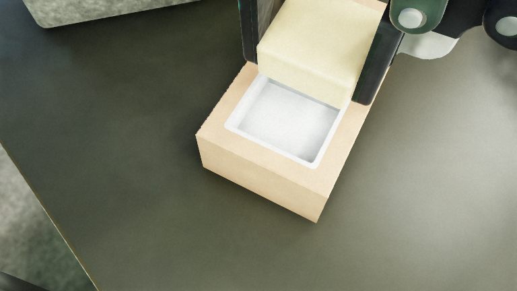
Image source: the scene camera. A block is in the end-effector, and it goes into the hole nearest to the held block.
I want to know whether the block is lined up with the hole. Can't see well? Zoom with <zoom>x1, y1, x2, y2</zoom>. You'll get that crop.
<zoom>170, 0, 460, 290</zoom>
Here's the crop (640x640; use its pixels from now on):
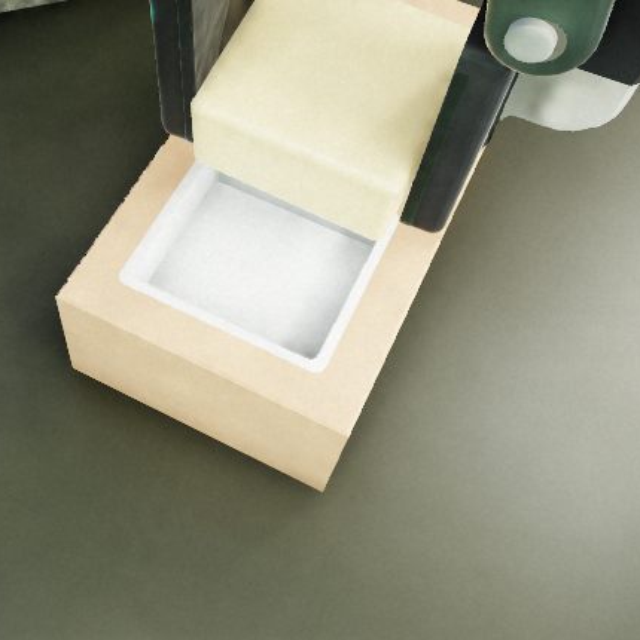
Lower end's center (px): (325, 128)
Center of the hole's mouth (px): (262, 246)
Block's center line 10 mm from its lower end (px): (332, 91)
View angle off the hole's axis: 34°
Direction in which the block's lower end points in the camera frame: [0.04, 0.35, 0.94]
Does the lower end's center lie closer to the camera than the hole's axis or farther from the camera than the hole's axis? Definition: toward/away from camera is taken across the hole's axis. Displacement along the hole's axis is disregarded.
Farther
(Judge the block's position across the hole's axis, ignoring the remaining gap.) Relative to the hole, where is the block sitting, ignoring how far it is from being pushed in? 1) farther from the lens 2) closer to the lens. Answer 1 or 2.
1
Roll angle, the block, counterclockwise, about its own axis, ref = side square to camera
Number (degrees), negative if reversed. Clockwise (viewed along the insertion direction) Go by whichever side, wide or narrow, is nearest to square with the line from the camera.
-16
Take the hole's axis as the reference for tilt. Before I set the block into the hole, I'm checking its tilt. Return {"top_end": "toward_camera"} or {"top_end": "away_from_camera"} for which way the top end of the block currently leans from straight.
{"top_end": "toward_camera"}
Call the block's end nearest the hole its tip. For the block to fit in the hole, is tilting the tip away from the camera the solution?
No
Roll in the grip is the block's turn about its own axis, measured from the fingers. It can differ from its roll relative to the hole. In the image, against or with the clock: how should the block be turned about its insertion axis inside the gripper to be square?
against the clock
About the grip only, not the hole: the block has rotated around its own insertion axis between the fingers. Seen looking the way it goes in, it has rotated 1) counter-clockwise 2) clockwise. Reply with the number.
2
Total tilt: 9°
